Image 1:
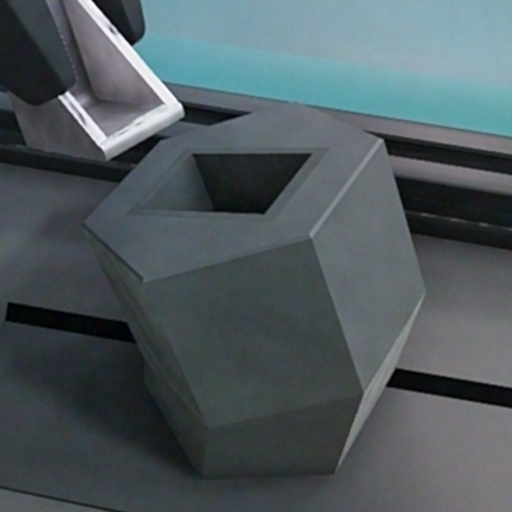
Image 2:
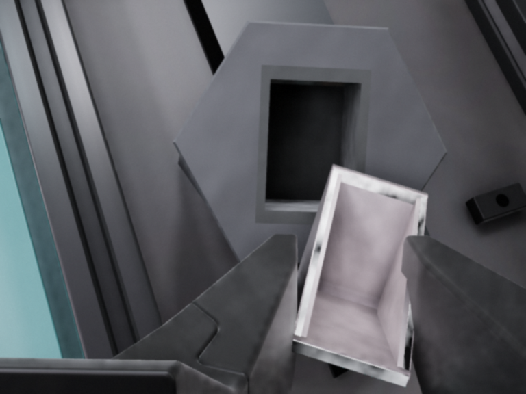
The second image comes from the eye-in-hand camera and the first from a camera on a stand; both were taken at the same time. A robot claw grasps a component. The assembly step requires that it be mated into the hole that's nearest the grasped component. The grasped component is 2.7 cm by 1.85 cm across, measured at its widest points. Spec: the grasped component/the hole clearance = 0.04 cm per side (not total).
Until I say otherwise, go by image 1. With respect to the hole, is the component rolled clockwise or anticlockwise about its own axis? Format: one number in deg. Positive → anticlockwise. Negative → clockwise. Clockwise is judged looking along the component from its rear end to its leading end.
-15
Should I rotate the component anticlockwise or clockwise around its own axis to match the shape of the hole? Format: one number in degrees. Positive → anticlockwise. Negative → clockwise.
15
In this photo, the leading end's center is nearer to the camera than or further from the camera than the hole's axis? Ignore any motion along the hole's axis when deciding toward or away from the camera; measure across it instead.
further
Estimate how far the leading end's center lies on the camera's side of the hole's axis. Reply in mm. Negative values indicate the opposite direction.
-6.9
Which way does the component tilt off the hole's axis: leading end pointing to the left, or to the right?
left
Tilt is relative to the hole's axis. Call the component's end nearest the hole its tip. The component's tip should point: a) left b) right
b
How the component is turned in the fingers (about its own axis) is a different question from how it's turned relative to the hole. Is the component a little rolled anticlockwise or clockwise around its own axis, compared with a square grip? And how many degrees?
17° clockwise
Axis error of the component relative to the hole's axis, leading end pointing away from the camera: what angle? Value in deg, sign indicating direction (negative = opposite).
-6
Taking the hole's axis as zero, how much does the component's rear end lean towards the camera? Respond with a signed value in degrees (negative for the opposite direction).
-6
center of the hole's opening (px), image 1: (225, 181)
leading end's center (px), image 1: (104, 133)
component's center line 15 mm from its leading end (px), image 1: (78, 58)
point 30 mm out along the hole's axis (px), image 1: (172, 40)
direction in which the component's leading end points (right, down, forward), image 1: [0.29, 0.86, 0.42]
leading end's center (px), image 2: (356, 244)
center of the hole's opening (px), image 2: (312, 147)
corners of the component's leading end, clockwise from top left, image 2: (332, 163), (425, 192), (379, 322), (290, 293)
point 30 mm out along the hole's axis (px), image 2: (339, 157)
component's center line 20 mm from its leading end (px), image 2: (367, 270)
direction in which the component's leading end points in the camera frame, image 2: [0.06, -0.14, 0.99]
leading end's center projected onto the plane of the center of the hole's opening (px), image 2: (341, 228)
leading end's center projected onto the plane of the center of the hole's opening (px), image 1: (133, 201)
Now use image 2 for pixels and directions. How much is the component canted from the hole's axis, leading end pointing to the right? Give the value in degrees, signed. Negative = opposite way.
7
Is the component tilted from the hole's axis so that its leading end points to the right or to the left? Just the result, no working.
right
